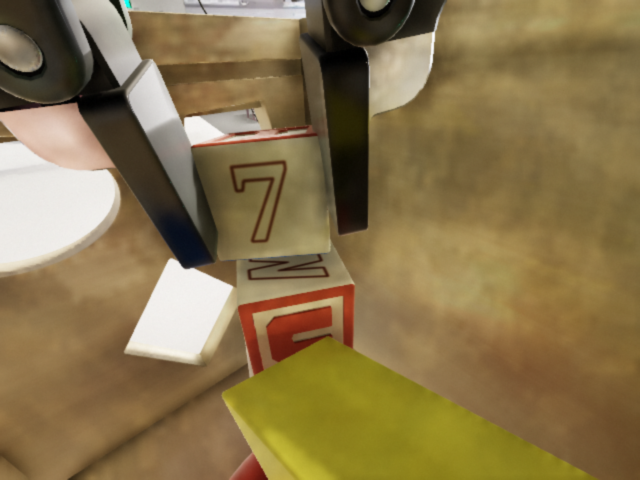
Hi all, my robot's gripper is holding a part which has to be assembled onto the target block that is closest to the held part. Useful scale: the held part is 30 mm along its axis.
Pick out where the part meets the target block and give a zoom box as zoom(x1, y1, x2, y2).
zoom(110, 70, 430, 390)
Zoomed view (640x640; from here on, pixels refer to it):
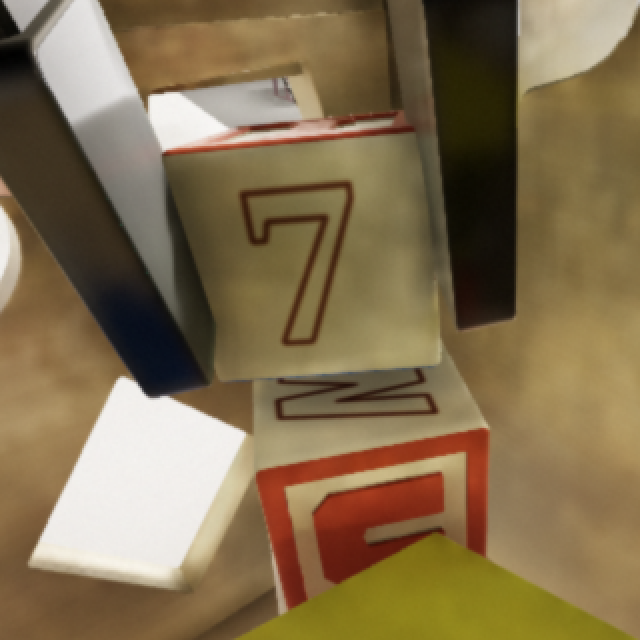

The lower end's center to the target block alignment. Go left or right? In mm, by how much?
1.4 mm right

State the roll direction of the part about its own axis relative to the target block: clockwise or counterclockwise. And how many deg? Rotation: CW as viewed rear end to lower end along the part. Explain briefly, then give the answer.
Across its lower end, its midline runs from (247, 339) to (439, 324)
Matched to the target block, that would run from (243, 349) to (436, 315)
So it's rolled about 14° clockwise
=> 14 degrees clockwise

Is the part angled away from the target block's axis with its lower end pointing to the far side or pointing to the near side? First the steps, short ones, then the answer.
Lower end at (342, 331)
30 mm back along its center line: (310, 127)
If it were straight, that would be at (318, 130)
The difference has a component of 5.3 px to the far side
At about 1.55 px/mm, that's 5.3 / 1.55 = 3.4 mm
Its rear end leans asin(3.4 / 30) = 7° that way, so its lower end points to the near side
=> near side

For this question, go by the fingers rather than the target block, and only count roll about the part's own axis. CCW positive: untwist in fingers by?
+9°

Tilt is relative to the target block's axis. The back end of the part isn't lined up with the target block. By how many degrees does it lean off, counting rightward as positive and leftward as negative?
-2°

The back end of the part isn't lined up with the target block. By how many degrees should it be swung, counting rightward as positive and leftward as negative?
+2°

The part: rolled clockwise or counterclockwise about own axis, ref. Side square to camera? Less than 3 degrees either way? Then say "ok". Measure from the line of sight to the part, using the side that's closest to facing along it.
clockwise

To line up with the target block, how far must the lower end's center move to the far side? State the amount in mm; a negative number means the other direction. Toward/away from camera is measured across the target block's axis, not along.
-9.7

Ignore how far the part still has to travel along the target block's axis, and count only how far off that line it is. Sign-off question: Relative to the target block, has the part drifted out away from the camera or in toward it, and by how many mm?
Out away from the camera, 9.7 mm

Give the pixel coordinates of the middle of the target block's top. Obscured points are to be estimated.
(358, 381)

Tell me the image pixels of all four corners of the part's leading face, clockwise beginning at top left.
(270, 304), (438, 290), (441, 369), (216, 386)

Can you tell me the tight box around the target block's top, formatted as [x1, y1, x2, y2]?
[250, 317, 493, 474]

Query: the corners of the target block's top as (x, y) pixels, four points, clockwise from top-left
(250, 345), (432, 317), (493, 427), (250, 474)

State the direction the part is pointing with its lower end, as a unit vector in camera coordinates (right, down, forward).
[0.09, 0.90, 0.42]

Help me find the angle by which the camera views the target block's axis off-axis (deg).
56

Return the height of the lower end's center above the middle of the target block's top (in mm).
3.0

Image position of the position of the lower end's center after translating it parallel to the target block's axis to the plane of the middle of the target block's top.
(344, 348)
